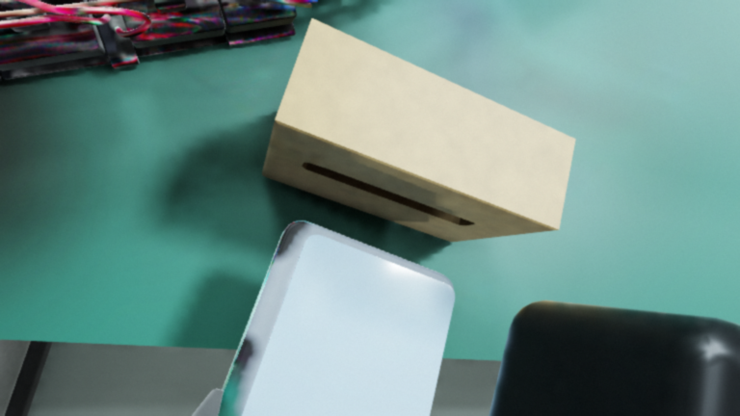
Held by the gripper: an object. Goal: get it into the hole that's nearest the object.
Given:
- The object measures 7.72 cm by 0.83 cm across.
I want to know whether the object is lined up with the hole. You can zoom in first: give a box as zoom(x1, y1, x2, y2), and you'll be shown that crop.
zoom(210, 86, 540, 416)
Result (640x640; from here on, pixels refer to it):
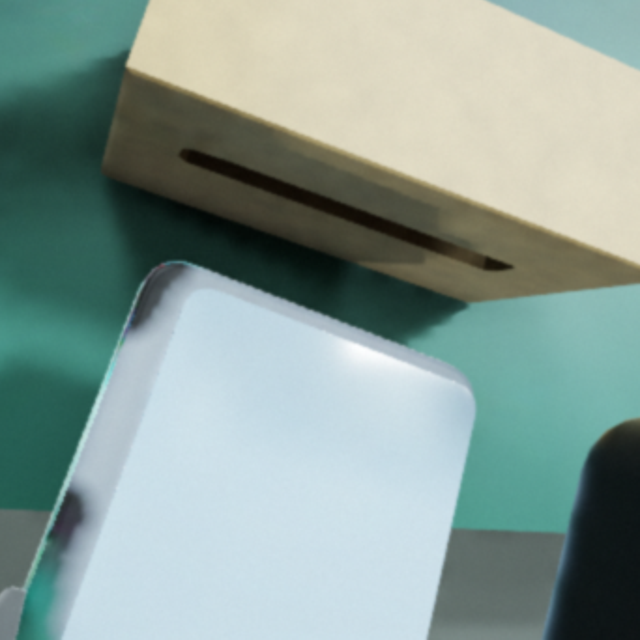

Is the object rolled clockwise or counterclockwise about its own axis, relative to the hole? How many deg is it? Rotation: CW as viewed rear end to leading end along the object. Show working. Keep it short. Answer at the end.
Across its leading end, its midline runs from (169, 257) to (462, 371)
Matched to the hole, that would run from (169, 257) to (462, 371)
So it's rolled about 0°
Final answer: 0°

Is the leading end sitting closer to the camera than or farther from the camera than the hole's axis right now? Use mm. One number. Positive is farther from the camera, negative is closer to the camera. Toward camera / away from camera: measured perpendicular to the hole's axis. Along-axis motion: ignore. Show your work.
Leading end at (323, 317), hole at (350, 214)
Gap along the axis ≈ 25.0 mm
Pushed straight in, it lands at (353, 209)
Its miss has a component of 4.8 px closer to the camera
Scale that way ≈ 1.16 px/mm
Offset = 4.8 / 1.16 = 4.1 mm
Final answer: -4.1

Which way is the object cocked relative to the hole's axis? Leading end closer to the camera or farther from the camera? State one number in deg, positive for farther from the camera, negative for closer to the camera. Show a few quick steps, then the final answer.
If it were straight, the object would be seen about 83° from end-on
It's seen about 75° from end-on
Its rear end leans 83 - 75 = 8° closer to the camera, so its leading end points farther from the camera
Final answer: 8

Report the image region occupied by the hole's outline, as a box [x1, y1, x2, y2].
[178, 149, 509, 270]

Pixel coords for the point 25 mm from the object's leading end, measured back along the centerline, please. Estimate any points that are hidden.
(289, 430)

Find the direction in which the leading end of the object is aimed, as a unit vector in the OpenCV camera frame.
[0.28, -0.89, 0.35]

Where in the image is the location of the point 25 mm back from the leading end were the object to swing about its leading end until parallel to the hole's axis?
(290, 431)
